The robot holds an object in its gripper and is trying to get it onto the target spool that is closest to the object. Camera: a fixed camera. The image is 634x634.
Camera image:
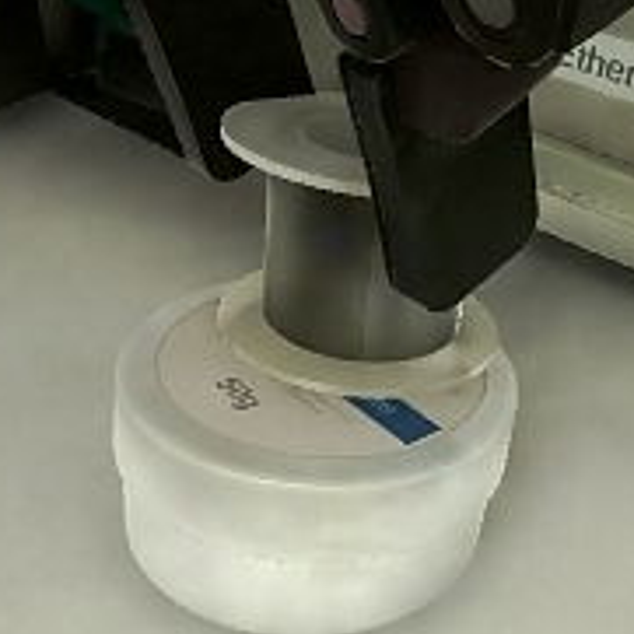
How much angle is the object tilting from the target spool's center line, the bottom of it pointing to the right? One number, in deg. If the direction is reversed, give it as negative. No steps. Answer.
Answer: 0
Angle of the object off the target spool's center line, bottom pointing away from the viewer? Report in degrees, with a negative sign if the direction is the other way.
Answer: -1
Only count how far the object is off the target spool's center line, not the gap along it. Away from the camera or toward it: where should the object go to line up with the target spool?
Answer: Toward it
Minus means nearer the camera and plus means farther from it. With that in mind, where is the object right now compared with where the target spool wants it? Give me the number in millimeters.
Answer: +8.9 mm
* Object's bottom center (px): (361, 323)
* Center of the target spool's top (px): (328, 358)
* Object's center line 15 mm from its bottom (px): (371, 240)
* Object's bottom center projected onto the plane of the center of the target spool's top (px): (360, 330)
